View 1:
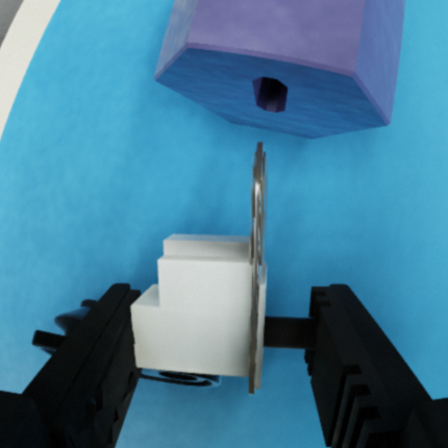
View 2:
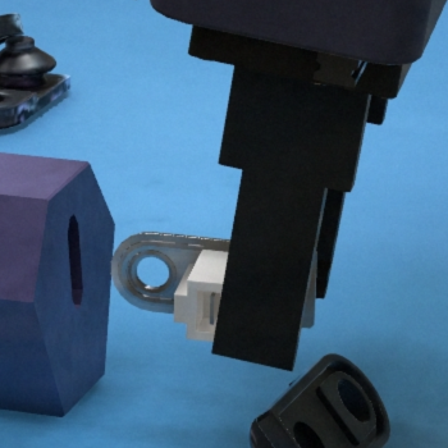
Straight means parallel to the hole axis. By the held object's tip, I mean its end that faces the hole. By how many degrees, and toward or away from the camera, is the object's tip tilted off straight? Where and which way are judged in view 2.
11 degrees, toward the camera.
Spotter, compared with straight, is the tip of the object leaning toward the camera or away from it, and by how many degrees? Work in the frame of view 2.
Toward the camera, 11°
